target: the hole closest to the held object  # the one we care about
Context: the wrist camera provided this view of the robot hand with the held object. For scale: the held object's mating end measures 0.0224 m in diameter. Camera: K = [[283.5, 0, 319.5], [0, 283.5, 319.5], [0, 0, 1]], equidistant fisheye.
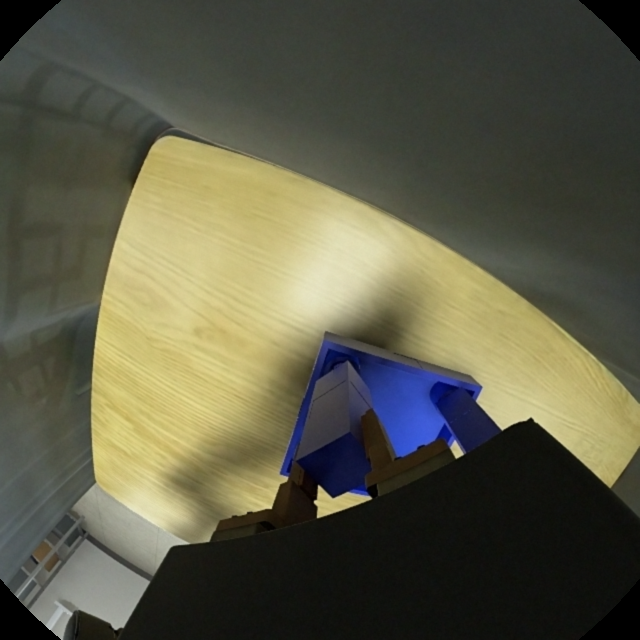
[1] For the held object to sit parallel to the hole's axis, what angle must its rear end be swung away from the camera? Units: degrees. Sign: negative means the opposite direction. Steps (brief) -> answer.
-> If it were straight, the held object would be seen about 23° from end-on
It's seen about 21° from end-on
Its rear end leans 23 - 21 = 2° closer to the camera, so its leading end points farther from the camera
Answer: 2

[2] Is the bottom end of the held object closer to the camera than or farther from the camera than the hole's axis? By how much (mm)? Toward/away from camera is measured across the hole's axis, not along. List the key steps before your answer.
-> Leading end at (342, 374), hole at (342, 373)
Gap along the axis ≈ 4.7 mm
Pushed straight in, it lands at (342, 372)
Its miss has a component of 1.9 px closer to the camera
Scale that way ≈ 1.07 px/mm
Offset = 1.9 / 1.07 = 1.8 mm
Answer: 1.8 mm closer

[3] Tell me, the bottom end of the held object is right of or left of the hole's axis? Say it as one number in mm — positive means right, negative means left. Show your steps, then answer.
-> Leading end at (342, 374), hole at (342, 373)
Gap along the axis ≈ 4.7 mm
Pushed straight in, it lands at (342, 372)
Its miss has a component of 0.7 px right
Scale that way ≈ 1.16 px/mm
Offset = 0.7 / 1.16 = 0.6 mm
Answer: 0.6

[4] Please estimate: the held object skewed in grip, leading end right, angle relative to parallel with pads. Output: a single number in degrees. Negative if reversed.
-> 0

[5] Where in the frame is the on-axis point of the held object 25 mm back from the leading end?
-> (342, 385)

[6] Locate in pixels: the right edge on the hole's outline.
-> (356, 373)

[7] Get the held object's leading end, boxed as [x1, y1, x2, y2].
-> [330, 362, 355, 385]

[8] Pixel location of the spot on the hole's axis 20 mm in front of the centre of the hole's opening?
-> (342, 383)
